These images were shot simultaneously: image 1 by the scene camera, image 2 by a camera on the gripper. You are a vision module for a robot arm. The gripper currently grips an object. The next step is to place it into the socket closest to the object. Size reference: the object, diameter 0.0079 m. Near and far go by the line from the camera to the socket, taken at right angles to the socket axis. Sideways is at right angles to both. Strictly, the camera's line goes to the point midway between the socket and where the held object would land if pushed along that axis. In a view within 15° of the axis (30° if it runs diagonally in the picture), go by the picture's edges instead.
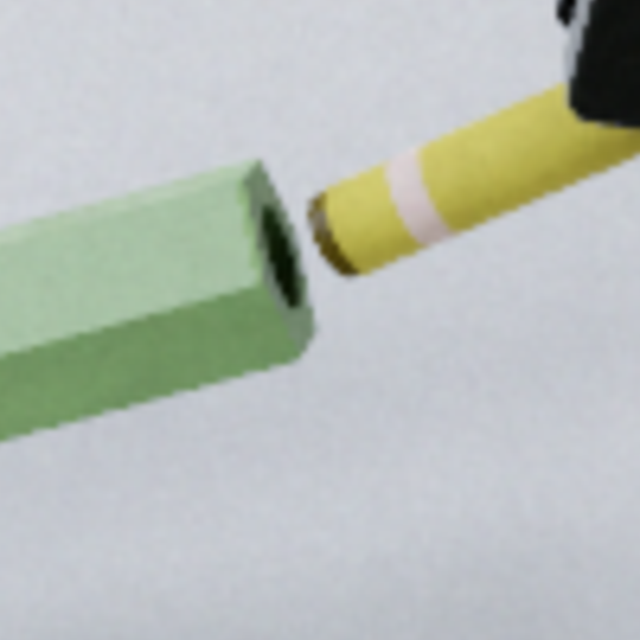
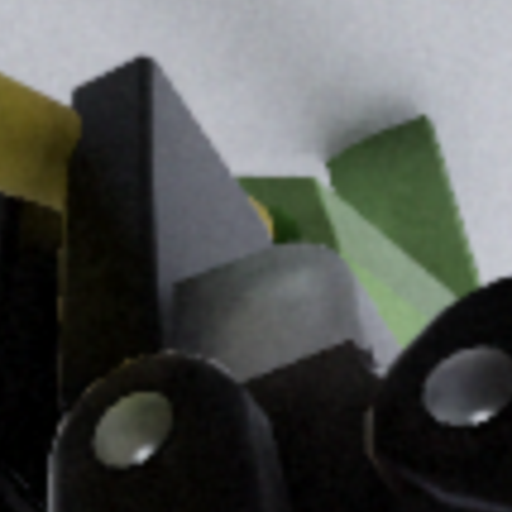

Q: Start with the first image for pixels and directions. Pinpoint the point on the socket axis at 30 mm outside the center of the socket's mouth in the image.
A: (636, 159)

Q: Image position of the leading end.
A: (329, 238)

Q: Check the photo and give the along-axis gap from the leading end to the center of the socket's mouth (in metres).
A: 0.004 m

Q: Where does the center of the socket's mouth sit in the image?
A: (281, 257)

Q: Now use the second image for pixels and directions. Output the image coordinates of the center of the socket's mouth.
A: (259, 246)

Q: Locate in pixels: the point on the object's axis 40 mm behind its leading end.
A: (73, 165)

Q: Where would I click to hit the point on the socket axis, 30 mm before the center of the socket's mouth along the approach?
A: (113, 140)

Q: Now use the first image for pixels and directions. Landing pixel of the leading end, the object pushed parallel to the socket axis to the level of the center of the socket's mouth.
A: (279, 252)

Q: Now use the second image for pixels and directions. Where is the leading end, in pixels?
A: (240, 237)

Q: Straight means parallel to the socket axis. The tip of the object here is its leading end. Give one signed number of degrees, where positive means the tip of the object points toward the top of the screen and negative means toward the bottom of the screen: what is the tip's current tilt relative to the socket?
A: 4

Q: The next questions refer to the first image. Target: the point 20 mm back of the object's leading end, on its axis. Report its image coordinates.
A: (546, 142)

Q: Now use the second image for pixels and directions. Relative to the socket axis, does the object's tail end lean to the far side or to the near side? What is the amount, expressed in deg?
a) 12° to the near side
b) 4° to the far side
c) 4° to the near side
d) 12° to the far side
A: a

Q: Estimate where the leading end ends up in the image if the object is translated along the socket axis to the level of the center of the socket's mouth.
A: (258, 249)
